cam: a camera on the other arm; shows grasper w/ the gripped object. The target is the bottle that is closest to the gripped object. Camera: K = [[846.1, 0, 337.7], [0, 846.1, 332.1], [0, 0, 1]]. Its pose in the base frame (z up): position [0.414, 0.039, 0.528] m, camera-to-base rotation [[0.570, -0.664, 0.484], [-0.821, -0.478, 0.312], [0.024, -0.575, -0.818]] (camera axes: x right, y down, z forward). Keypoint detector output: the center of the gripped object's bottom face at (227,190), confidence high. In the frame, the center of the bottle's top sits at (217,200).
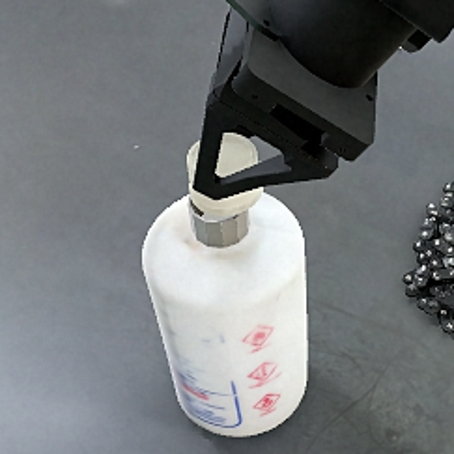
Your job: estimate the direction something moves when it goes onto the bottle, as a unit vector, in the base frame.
[0.00, 0.00, -1.00]

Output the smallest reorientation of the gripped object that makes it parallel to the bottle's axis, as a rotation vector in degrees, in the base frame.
[1, 0, 0]

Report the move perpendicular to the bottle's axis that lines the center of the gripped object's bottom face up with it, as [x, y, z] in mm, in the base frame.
[-7.6, 0.7, 0.0]

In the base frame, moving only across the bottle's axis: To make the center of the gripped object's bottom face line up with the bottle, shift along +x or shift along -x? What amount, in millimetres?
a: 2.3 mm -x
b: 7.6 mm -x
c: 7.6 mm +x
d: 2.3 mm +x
b

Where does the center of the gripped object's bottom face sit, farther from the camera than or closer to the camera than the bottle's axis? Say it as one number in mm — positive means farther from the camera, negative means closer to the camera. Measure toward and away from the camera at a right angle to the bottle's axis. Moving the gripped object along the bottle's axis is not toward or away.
5.0

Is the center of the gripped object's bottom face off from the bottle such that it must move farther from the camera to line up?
No
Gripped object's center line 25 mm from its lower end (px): (222,155)
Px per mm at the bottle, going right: 1.9
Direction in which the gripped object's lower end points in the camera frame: [-0.01, 0.59, 0.81]
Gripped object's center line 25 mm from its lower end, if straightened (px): (223,156)
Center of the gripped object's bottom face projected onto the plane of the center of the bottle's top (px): (227,193)
